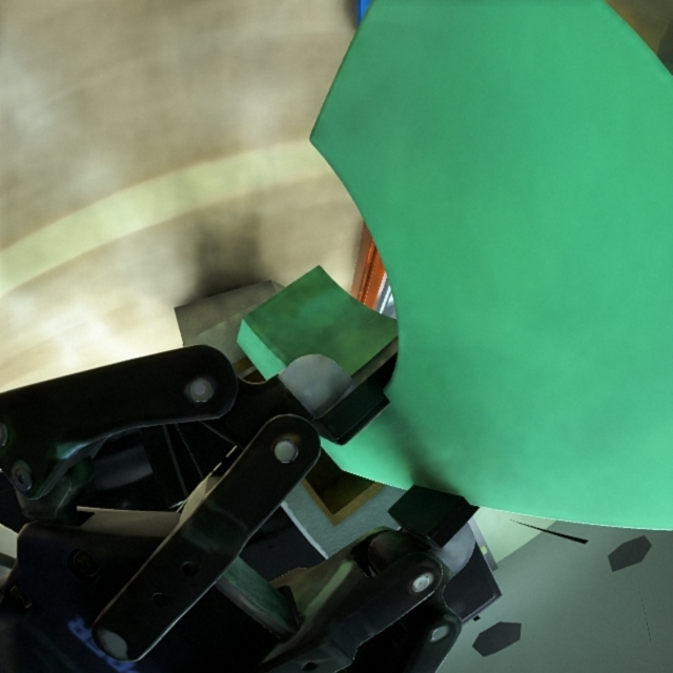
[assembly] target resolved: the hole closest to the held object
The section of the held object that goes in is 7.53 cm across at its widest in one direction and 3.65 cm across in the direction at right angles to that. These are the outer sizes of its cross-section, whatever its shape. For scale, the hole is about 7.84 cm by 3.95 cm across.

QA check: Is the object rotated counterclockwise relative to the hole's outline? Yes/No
Yes
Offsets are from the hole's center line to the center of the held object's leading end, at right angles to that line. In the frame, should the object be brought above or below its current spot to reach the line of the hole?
Below
